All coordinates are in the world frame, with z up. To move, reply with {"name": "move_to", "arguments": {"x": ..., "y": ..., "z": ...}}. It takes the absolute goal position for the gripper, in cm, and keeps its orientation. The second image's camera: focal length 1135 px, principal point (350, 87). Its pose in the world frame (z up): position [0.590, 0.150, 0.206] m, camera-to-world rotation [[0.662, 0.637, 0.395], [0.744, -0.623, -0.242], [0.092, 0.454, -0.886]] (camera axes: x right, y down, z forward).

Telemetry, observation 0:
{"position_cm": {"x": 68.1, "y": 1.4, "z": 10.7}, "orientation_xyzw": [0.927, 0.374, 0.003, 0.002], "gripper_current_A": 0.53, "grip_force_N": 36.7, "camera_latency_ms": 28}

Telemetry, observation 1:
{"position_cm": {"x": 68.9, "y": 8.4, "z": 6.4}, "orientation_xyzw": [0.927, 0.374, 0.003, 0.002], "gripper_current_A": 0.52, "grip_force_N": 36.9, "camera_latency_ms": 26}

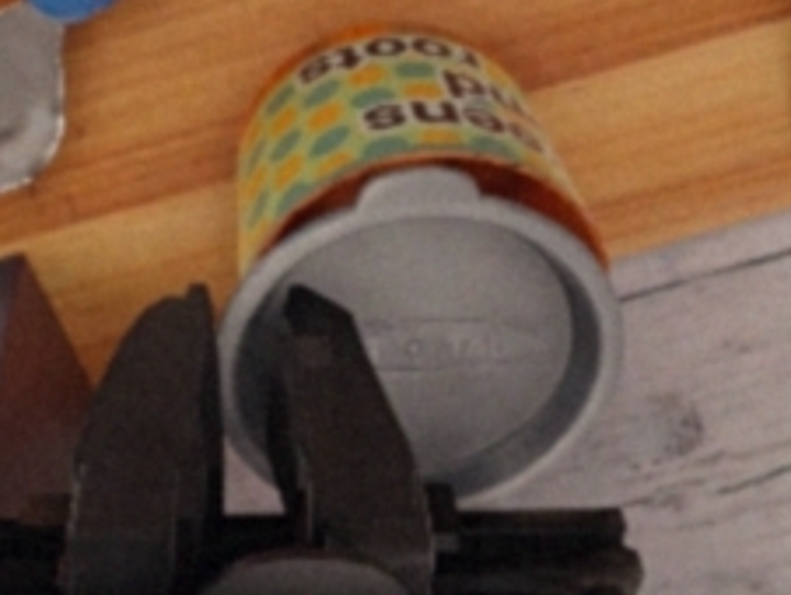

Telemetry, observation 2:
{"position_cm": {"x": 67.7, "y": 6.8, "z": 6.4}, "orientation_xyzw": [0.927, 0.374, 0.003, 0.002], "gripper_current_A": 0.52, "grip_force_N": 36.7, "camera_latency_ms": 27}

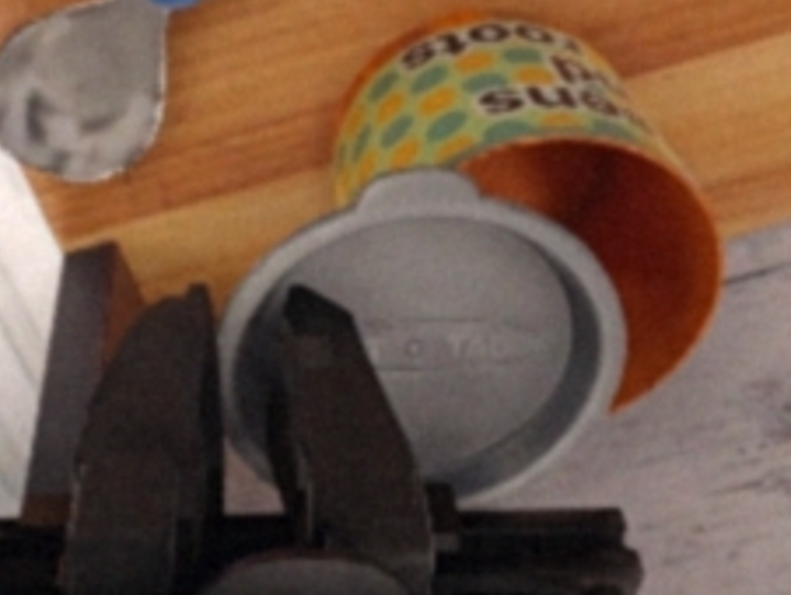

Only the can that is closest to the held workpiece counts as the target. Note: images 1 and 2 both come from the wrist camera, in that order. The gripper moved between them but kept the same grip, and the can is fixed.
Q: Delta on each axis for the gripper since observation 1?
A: {"x": -1.2, "y": -1.6, "z": 0.0}
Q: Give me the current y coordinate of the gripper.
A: 6.8
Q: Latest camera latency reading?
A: 27 ms
